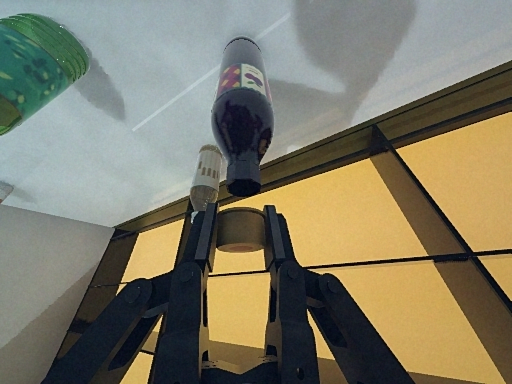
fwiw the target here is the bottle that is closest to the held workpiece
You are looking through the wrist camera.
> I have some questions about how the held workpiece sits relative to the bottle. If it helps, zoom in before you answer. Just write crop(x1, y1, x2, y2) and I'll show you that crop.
crop(190, 150, 290, 250)
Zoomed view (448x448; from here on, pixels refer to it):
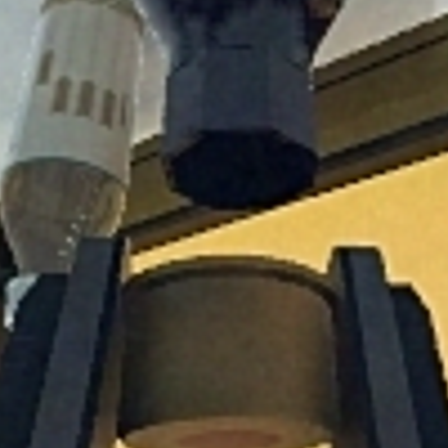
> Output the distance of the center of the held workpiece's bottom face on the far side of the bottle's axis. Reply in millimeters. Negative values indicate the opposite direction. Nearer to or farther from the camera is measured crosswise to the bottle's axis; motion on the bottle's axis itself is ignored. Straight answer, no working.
4.2
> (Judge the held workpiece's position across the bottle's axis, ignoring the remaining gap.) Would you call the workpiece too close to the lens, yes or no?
No
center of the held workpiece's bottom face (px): (230, 302)
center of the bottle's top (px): (240, 173)
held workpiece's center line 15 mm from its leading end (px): (229, 404)
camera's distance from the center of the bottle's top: 10.7 cm
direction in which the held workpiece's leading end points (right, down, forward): [-0.04, -0.85, 0.53]
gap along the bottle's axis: 20.4 mm
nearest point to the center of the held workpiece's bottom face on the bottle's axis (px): (240, 291)
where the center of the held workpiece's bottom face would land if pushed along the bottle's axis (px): (232, 187)
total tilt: 0°
